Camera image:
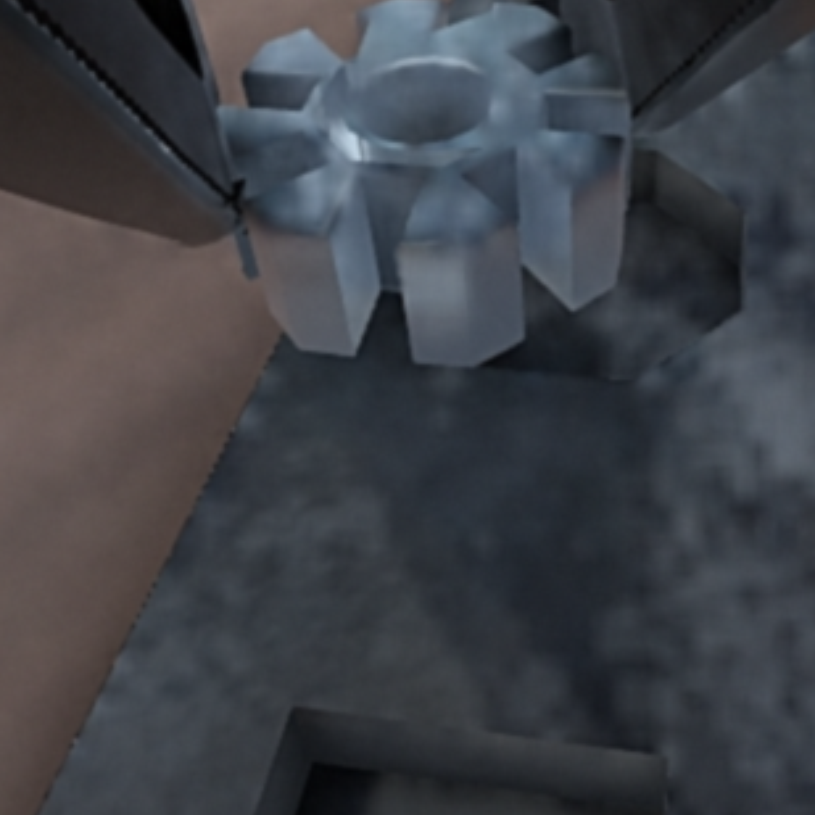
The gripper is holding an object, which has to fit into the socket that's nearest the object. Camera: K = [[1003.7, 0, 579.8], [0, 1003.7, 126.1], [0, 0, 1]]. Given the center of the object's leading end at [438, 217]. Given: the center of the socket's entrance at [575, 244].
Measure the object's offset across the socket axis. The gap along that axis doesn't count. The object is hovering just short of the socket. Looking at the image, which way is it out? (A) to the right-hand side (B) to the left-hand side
B
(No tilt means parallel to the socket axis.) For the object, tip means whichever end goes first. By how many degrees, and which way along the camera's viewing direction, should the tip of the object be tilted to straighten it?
3° toward the camera
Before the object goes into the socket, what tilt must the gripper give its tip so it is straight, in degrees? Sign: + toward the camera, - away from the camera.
+3°
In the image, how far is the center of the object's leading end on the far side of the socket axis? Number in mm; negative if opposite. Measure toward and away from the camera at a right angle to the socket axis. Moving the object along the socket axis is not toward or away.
-6
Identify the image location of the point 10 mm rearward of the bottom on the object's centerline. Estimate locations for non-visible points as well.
[426, 120]
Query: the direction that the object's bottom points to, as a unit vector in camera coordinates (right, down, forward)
[0.00, 0.80, 0.60]
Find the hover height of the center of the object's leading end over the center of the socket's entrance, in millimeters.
10 mm
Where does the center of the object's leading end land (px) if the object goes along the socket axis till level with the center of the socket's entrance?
[448, 302]
